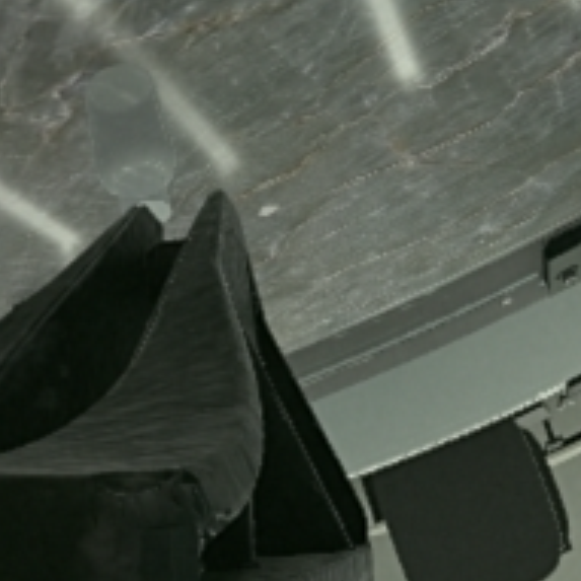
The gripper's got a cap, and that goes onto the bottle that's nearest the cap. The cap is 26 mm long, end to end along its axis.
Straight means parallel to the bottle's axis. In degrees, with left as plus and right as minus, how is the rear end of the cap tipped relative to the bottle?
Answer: +9.9°

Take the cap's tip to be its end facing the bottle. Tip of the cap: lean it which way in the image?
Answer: Left

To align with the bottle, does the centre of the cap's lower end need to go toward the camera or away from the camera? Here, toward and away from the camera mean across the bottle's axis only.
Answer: Away

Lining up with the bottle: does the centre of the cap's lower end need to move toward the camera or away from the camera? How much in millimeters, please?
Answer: 6.7 mm away

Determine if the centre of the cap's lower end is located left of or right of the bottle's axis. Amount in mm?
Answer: 5.8 mm right

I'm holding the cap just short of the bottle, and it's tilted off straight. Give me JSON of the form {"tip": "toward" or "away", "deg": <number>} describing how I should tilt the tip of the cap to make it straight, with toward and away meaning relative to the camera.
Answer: {"tip": "away", "deg": 7.3}
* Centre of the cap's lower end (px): [182, 252]
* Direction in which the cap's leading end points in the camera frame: [-0.05, -0.88, 0.47]
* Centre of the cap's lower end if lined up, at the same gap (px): [159, 273]
